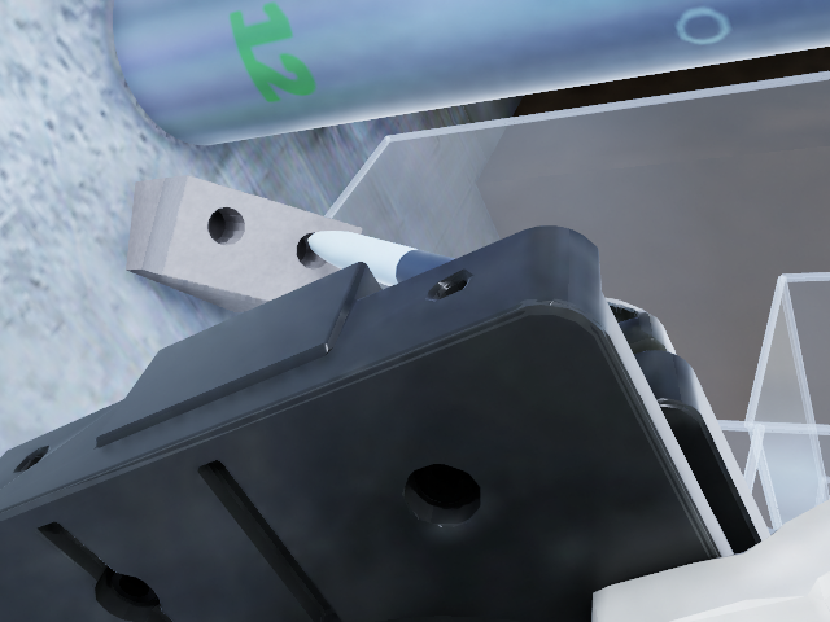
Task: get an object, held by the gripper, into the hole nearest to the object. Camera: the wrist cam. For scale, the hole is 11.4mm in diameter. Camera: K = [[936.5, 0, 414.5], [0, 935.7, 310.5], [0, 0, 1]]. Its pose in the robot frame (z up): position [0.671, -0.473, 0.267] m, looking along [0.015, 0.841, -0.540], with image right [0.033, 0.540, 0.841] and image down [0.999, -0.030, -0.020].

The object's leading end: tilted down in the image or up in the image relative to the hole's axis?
Up

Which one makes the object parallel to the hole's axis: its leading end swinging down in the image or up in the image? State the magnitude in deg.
Down, 3.9°

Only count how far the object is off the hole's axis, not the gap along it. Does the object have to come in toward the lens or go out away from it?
out

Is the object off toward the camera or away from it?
toward

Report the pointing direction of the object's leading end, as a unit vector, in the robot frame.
[-0.17, 0.52, -0.84]

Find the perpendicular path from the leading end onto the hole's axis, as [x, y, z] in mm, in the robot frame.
[3.5, 3.1, 1.4]

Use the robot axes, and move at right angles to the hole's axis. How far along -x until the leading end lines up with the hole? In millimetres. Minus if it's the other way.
-3.5

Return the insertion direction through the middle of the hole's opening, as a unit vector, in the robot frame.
[-0.10, 0.50, -0.86]

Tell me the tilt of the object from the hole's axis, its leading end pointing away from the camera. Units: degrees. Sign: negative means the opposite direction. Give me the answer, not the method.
1.0

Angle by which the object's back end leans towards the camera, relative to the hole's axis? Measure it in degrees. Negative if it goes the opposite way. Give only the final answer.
1.0

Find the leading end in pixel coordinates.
[311, 240]

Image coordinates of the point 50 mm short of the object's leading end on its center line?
[377, 259]

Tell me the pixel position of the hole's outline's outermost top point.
[315, 232]

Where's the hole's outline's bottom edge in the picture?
[311, 269]

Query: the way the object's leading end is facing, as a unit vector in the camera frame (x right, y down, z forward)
[-0.43, -0.17, 0.89]

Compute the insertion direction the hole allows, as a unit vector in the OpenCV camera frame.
[-0.46, -0.10, 0.88]

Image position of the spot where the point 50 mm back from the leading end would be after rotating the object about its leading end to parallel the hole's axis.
[382, 246]

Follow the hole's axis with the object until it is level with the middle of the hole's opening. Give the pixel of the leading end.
[303, 239]
